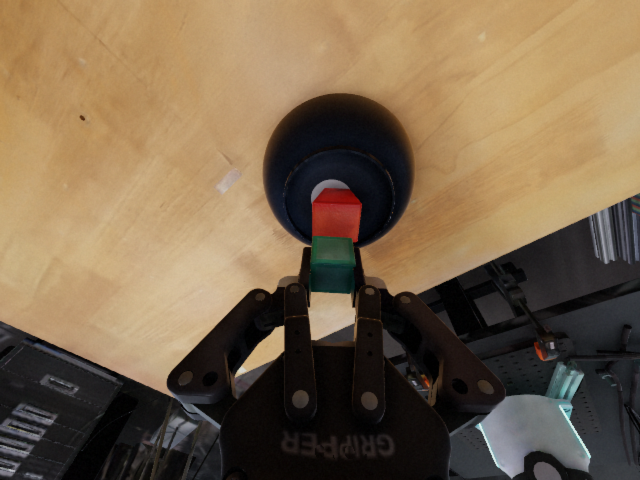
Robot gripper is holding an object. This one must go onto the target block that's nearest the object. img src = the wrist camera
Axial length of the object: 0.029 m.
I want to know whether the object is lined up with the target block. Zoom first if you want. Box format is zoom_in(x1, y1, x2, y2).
zoom_in(290, 190, 410, 310)
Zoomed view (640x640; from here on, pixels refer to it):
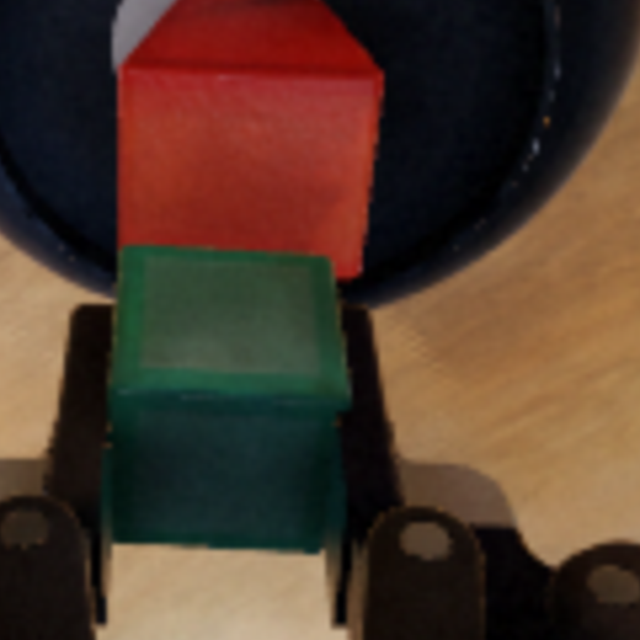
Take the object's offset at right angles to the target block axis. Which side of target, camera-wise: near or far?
Far.
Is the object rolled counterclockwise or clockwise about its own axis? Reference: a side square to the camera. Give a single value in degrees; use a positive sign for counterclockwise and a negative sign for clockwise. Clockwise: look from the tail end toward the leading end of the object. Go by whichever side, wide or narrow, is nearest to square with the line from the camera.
-5
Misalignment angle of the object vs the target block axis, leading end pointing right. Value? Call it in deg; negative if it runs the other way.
-1
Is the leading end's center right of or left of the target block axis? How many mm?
3.7 mm left
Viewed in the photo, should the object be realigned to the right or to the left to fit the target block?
Right
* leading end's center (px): x=219, y=325
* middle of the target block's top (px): x=245, y=179
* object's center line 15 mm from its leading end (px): x=220, y=397
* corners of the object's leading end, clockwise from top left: x=120, y=238, x=334, y=251, x=309, y=404, x=113, y=393
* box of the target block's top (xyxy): [118, 65, 385, 282]
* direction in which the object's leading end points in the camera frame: [0.02, -0.59, 0.81]
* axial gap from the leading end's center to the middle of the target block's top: 34.1 mm
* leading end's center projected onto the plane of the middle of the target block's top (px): x=221, y=194
